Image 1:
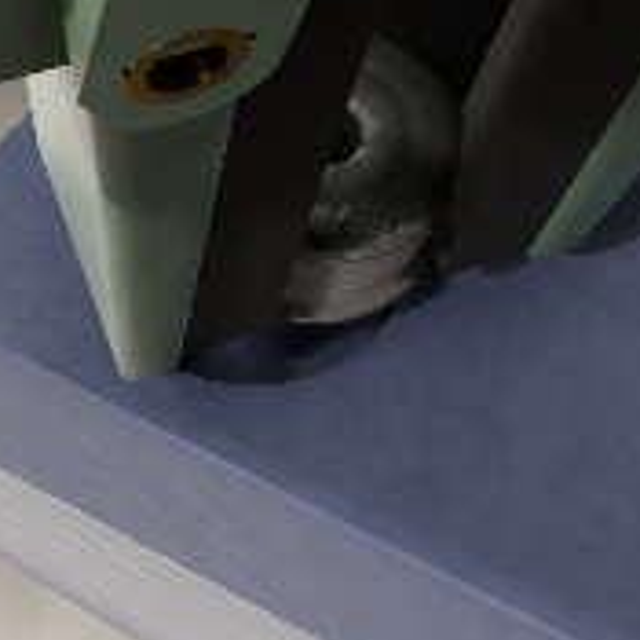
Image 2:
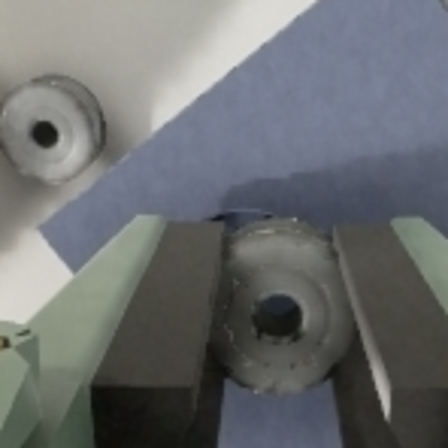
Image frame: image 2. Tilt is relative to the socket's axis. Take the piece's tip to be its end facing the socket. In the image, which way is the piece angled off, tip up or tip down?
Tip up
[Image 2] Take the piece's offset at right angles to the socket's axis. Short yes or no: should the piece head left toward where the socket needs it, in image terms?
Yes
